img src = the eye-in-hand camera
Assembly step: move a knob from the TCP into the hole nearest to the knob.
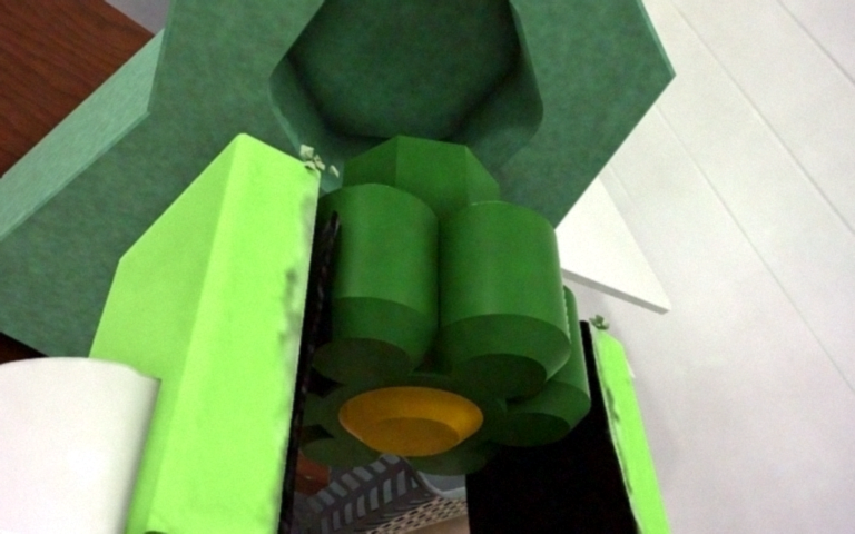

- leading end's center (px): (417, 194)
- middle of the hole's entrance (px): (409, 106)
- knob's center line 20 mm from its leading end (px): (413, 322)

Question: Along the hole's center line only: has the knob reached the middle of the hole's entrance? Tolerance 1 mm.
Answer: no
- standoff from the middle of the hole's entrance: 20.8 mm
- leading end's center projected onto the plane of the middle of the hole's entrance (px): (408, 109)
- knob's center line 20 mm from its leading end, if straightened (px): (430, 306)

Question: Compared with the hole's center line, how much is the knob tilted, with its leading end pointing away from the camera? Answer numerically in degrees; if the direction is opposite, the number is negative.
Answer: -7.6

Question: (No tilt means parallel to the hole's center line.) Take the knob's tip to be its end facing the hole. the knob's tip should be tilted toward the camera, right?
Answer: no

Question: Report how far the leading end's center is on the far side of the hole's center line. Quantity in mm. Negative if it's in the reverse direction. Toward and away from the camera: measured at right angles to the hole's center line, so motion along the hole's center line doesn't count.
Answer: 0.4
